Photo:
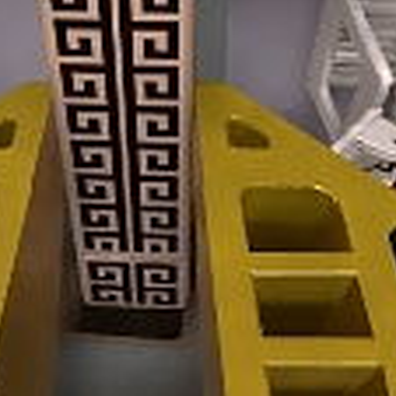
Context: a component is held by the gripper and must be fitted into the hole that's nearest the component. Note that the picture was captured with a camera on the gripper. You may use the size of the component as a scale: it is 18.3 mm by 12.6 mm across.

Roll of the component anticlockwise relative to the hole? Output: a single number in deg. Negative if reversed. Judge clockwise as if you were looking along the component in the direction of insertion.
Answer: 2

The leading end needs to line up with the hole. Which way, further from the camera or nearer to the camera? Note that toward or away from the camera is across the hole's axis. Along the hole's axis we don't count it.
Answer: Nearer

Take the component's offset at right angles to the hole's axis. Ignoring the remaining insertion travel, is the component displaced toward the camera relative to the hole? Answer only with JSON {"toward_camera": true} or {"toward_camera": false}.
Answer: {"toward_camera": false}

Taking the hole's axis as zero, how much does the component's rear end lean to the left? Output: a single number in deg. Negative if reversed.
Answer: -1

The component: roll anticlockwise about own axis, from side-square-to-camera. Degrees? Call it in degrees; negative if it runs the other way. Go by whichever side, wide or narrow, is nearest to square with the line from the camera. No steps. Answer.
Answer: -7

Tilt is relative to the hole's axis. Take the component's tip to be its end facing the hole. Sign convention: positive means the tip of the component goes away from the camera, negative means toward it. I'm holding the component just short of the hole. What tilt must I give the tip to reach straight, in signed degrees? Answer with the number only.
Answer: 12

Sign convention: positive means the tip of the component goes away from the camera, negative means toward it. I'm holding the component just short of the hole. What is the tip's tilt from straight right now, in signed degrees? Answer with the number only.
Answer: -12

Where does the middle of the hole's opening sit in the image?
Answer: (126, 294)

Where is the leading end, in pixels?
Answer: (136, 279)

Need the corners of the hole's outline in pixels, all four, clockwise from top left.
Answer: (73, 250), (186, 258), (181, 341), (63, 332)

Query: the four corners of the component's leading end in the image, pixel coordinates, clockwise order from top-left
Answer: (90, 248), (187, 251), (185, 312), (83, 308)

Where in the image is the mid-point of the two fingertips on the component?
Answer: (127, 98)

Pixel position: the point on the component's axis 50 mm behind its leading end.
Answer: (124, 81)

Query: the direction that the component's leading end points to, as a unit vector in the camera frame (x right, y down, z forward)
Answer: [0.02, 0.66, 0.75]

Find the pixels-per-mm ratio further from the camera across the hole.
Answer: 5.3

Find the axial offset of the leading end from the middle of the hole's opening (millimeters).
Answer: 3 mm

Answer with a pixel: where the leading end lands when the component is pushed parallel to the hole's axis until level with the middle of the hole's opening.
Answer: (137, 285)

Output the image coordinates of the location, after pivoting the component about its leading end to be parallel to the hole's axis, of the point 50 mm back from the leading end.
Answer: (123, 148)
